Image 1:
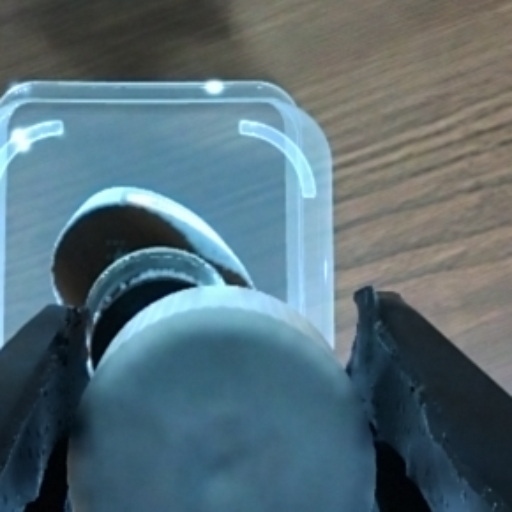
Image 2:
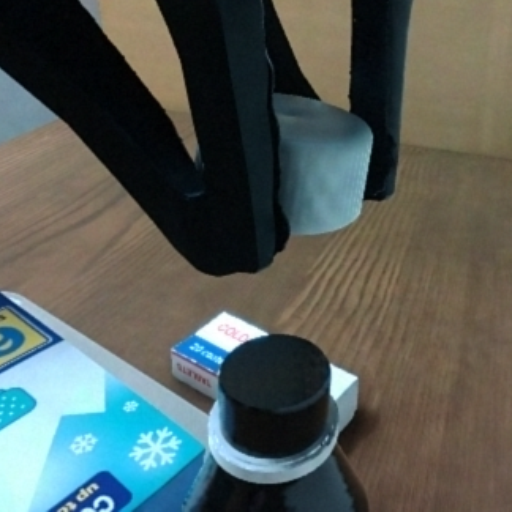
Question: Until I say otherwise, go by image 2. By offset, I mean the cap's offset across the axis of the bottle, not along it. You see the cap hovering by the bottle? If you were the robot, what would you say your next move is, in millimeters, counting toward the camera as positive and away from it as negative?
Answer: -7 mm
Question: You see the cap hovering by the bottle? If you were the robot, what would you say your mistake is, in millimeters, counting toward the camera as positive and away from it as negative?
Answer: +7 mm
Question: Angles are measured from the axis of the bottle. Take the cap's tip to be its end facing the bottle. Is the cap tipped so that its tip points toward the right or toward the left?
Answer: Its tip points toward the left.
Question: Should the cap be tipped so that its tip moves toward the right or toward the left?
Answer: Its tip should move toward the right.
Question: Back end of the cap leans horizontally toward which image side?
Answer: Right
